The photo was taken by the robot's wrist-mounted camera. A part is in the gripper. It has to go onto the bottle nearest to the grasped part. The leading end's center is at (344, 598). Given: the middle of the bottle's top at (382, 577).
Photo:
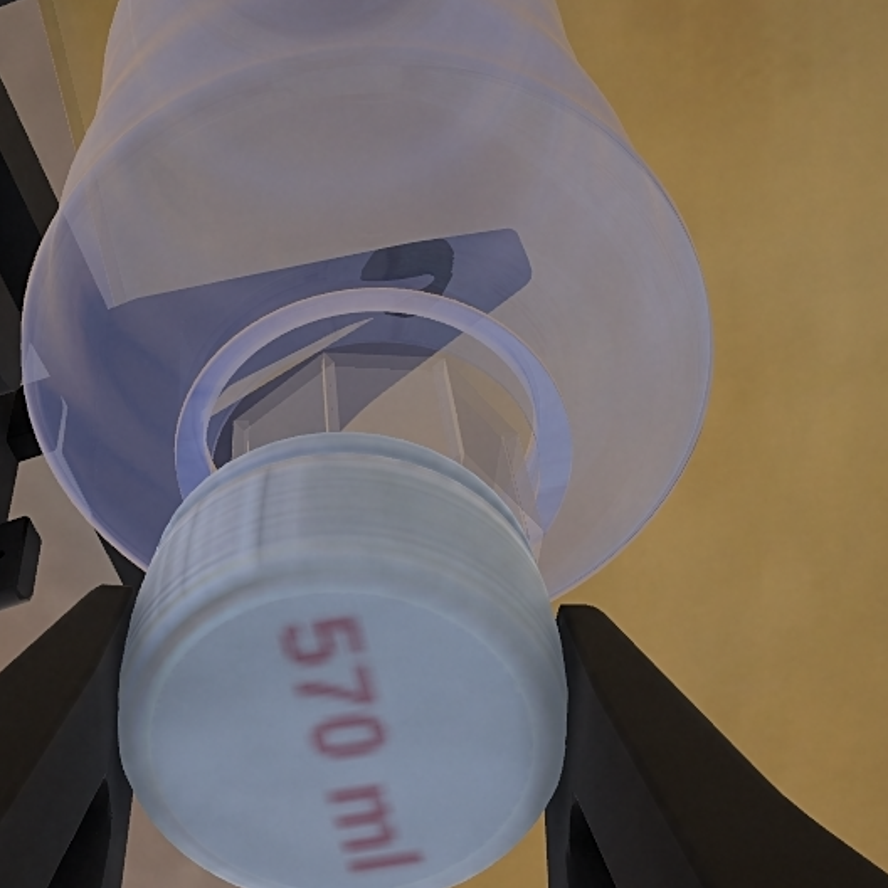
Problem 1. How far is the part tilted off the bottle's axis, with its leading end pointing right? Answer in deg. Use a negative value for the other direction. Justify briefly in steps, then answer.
Leading end at (344, 598)
10 mm back along its center line: (342, 675)
If it were straight, that would be at (349, 682)
The difference has a component of 6.2 px left
At about 13.1 px/mm, that's 6.2 / 13.1 = 0.5 mm
Its tail end leans asin(0.5 / 10) = 3° that way, so its leading end points right
Answer: 3
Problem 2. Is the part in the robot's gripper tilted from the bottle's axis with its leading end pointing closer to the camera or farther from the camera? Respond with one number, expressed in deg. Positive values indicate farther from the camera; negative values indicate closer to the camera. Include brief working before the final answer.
If it were straight, the part would be seen about 39° from end-on
It's seen about 35° from end-on
Its tail end leans 39 - 35 = 4° closer to the camera, so its leading end points farther from the camera
Answer: 4
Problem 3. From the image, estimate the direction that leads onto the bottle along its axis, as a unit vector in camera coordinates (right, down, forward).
[-0.02, -0.50, 0.86]
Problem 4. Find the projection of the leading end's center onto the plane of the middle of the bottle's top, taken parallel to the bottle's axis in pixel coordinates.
(342, 578)
